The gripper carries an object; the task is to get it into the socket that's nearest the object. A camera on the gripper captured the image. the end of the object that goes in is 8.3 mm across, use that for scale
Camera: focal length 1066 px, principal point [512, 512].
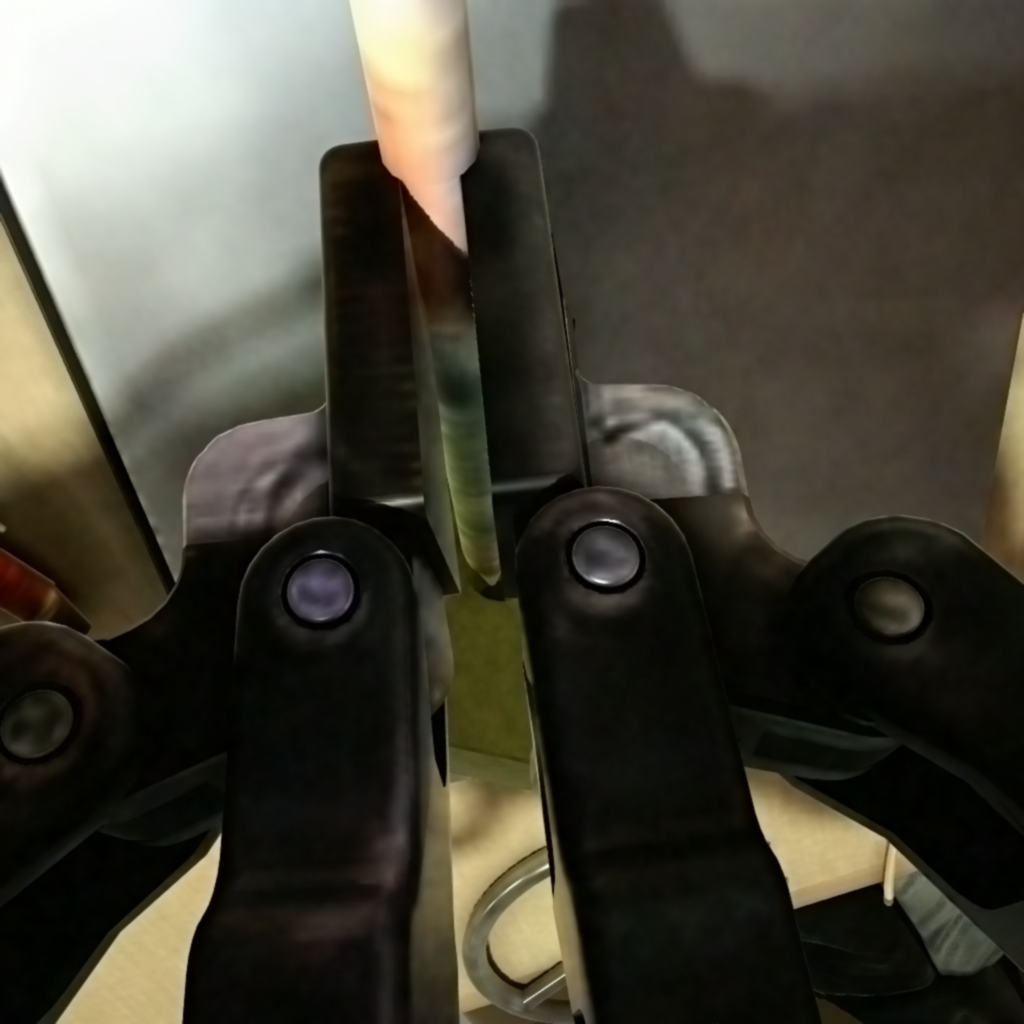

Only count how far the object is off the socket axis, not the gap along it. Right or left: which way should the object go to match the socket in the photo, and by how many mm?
Right, 2.1 mm

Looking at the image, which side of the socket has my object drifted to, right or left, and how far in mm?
Left, 2.1 mm

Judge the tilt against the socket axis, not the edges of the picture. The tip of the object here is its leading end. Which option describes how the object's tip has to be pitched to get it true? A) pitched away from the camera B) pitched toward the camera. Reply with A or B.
A

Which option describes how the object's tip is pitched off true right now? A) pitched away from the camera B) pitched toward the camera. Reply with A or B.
B

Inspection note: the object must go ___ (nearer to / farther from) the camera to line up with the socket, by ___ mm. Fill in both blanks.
Farther from, 3.0 mm

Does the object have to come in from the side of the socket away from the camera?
No

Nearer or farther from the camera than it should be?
nearer
